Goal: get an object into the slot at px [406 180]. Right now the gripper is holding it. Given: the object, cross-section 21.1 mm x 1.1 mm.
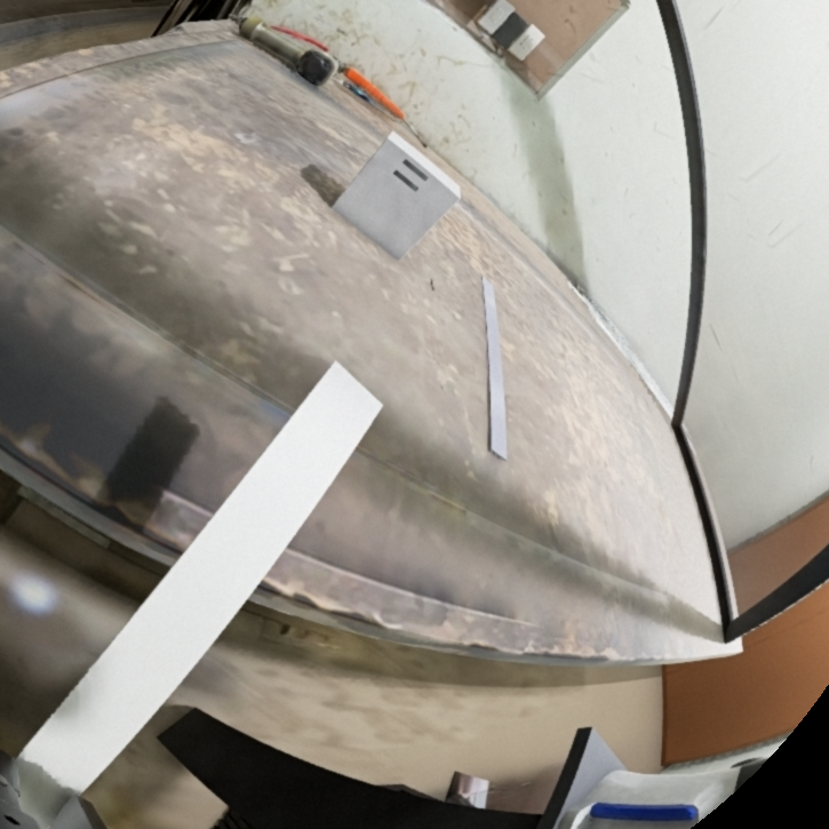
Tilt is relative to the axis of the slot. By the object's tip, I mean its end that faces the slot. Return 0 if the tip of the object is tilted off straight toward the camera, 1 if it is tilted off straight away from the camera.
0
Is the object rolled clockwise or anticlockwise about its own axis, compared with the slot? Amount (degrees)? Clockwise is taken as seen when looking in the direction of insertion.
1.2° clockwise
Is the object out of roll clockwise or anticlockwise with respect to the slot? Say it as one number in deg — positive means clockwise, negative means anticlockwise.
+1.2
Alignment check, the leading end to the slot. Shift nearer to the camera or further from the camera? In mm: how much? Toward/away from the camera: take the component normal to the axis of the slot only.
11.5 mm further
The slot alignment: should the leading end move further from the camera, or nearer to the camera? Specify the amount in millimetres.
11.5 mm further
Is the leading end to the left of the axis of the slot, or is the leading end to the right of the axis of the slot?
Right
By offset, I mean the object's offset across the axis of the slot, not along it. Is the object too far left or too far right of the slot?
right
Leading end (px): (359,383)
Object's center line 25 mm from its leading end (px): (315,445)
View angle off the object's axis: 60.0°
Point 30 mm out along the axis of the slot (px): (402,191)
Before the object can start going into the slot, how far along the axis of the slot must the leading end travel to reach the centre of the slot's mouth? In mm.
Hard to tell from this far: roughly 243 to 280 mm. A closer look would settle it.
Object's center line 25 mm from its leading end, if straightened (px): (339,445)
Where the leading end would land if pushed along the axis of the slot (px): (420,171)
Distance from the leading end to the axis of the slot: 14.3 mm
